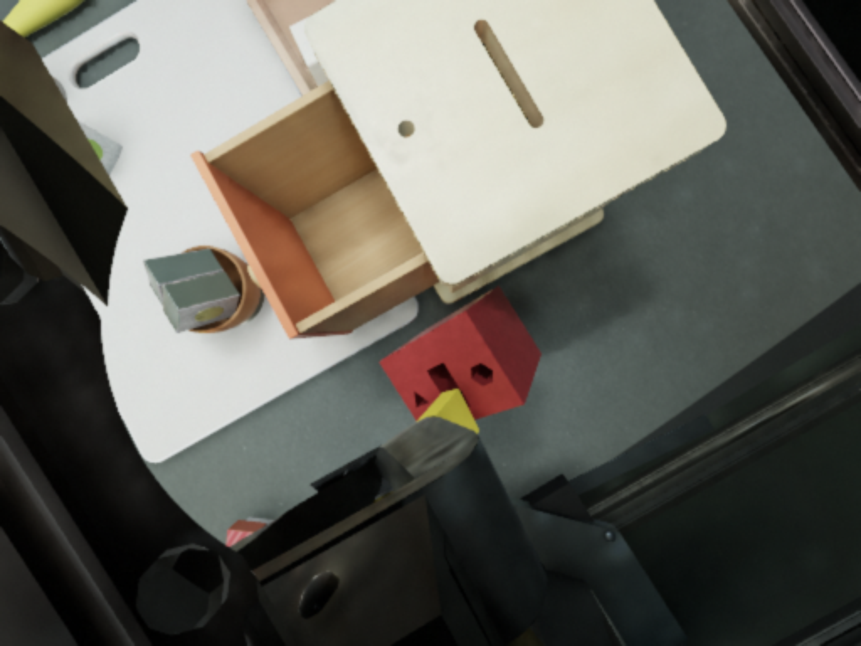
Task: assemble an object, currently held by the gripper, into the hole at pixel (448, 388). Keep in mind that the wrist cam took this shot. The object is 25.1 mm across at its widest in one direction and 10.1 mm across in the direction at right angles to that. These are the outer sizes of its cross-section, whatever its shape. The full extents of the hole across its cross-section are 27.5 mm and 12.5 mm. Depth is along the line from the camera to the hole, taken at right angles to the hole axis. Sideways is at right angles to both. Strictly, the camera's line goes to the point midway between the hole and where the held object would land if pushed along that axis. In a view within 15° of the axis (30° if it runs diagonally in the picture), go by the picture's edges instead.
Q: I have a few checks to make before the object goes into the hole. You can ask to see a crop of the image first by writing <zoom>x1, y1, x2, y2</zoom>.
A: <zoom>390, 320, 560, 490</zoom>
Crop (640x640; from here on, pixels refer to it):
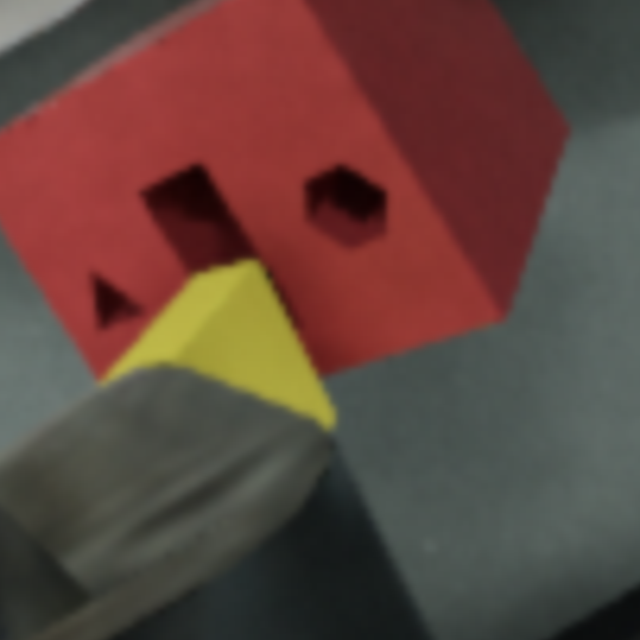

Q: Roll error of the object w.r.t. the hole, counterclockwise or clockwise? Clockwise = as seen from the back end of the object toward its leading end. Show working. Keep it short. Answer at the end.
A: Across its leading end, its midline runs from [229, 261] to [308, 420]
Matched to the hole, that would run from [220, 263] to [316, 418]
So it's rolled about 7° clockwise
=> Clockwise

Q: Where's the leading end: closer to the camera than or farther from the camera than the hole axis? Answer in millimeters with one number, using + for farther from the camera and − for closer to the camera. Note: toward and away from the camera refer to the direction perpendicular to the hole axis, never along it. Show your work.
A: Leading end at [268, 341], hole at [219, 259]
Gap along the axis ≈ 3.6 mm
Pushed straight in, it lands at [278, 326]
Its miss has a component of 16.4 px farther from the camera
Scale that way ≈ 5.53 px/mm
Offset = 16.4 / 5.53 = 3.0 mm
=> 3.0

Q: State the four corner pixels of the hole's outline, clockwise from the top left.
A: [136, 192], [200, 161], [306, 329], [237, 353]

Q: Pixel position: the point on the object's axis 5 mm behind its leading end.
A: [254, 362]

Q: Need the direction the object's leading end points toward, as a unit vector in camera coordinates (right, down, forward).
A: [0.48, -0.30, 0.82]

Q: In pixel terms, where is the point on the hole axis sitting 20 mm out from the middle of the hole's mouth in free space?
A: [154, 339]

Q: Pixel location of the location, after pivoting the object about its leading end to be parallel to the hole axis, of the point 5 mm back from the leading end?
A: [255, 362]
